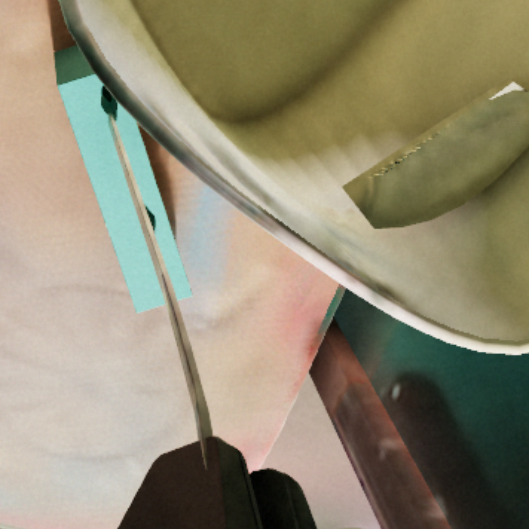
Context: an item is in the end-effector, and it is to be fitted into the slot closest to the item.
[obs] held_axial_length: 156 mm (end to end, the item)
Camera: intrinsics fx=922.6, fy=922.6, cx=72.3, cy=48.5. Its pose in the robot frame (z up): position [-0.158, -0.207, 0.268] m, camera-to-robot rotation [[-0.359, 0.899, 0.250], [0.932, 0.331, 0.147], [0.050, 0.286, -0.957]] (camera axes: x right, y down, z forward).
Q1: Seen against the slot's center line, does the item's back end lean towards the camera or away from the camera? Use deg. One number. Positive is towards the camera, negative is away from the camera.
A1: 1
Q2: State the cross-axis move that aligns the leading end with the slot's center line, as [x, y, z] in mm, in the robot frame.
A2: [-4.4, -2.4, 0.0]
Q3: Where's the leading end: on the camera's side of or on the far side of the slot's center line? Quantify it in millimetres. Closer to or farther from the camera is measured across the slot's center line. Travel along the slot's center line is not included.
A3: 4.9 mm to the far side
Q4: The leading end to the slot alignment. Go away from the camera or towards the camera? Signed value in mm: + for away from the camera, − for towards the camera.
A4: -4.9
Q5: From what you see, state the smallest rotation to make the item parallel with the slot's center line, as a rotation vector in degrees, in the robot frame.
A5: [0, 1, 0]
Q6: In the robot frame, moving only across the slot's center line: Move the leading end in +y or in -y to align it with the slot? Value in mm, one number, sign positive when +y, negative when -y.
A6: -2.4
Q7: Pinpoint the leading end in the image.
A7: (111, 122)
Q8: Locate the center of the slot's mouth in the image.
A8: (109, 104)
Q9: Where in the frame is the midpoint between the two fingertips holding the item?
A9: (228, 468)
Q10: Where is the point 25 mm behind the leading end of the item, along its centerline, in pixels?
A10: (121, 156)
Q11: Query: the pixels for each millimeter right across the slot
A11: 3.6
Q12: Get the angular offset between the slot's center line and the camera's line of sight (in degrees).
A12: 21
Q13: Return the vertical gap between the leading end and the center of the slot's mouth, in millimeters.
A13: 1.0
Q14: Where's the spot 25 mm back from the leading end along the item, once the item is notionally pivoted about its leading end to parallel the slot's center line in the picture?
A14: (120, 158)
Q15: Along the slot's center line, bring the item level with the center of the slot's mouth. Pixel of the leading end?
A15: (111, 120)
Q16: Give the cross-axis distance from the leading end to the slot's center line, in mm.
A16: 5.0
